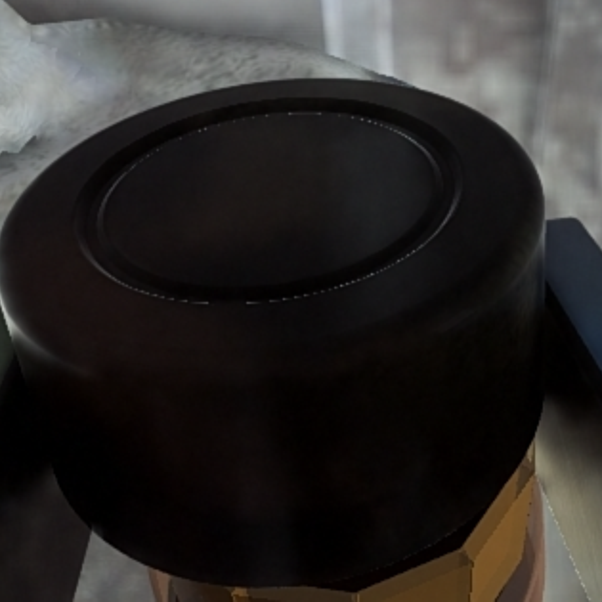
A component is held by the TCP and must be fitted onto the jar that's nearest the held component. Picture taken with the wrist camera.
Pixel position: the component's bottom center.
(297, 368)
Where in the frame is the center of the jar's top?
(331, 400)
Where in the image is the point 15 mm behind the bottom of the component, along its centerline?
(278, 229)
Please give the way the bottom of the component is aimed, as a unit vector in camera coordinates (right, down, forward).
[0.08, 0.88, 0.46]
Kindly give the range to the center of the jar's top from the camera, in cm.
8.9 cm
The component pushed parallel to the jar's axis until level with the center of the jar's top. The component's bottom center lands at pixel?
(302, 404)
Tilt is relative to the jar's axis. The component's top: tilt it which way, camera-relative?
Toward the camera.
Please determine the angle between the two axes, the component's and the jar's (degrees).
12°
